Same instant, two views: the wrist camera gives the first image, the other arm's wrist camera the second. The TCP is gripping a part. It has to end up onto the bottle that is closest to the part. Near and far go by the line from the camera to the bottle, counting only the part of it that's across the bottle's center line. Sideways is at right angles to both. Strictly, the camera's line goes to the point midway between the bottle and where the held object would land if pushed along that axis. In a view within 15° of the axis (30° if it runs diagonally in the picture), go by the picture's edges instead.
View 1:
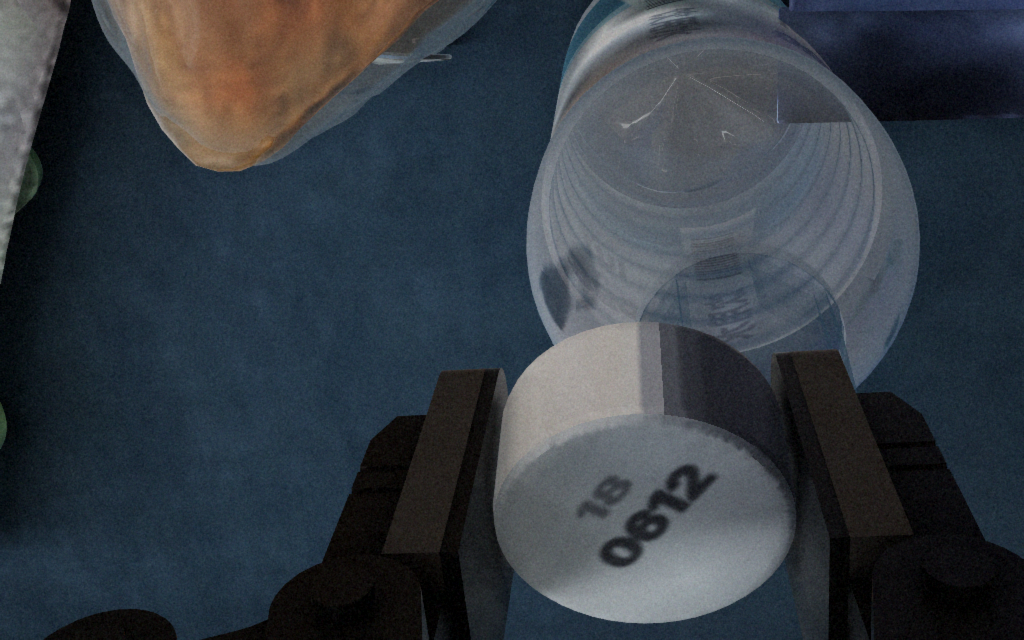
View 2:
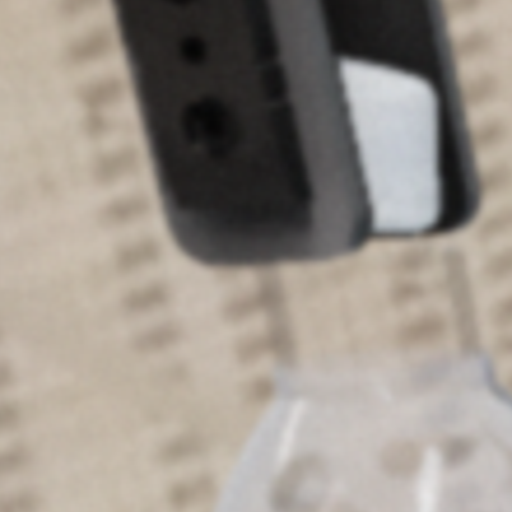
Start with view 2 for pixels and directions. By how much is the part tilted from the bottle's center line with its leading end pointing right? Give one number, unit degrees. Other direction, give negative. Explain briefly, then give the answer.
Leading end at (303, 209)
10 mm back along its center line: (300, 119)
If it were straight, that would be at (284, 118)
The difference has a component of 15.6 px right
At about 8.86 px/mm, that's 15.6 / 8.86 = 1.8 mm
Its back end leans asin(1.8 / 10) = 10° that way, so its leading end points left
Answer: -10

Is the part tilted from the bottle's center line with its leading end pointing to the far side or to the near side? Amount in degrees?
4° to the far side

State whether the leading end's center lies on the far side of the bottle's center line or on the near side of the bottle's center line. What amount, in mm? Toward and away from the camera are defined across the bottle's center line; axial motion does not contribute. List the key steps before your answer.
View 2: leading end at (303, 209), bottle at (359, 252)
View 1: leading end at (639, 425), bottle at (749, 399)
Let g be the gap along the axis, d the offset away from view 2's camera, and s the offset to the right in view 2
s ≈ -5.4 mm
In view 2 it looks 5.0 mm out along the axis: 1.0 g + 0.07 d = 5.0
In view 1 it looks -12.3 mm across the axis (right is positive): 0.98 d + 0.22 s = -12.3
Solving: g = 5.8 mm, d = -11.3 mm
Answer: 11.3 mm to the near side

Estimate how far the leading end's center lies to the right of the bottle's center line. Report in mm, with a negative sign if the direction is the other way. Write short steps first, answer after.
Leading end at (303, 209), bottle at (359, 252)
Gap along the axis ≈ 5.8 mm
Pushed straight on, it lands at (314, 261)
Its miss has a component of 46.7 px left
Scale that way ≈ 8.64 px/mm
Offset = 46.7 / 8.64 = 5.4 mm
Answer: -5.4

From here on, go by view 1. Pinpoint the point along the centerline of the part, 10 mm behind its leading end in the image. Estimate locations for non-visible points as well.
(642, 489)

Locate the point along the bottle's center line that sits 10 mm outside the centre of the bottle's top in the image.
(759, 446)

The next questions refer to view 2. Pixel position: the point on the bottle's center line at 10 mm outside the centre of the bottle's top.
(341, 163)

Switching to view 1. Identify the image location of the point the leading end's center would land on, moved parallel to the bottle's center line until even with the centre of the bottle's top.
(639, 398)

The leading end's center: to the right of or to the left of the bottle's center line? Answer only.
Left
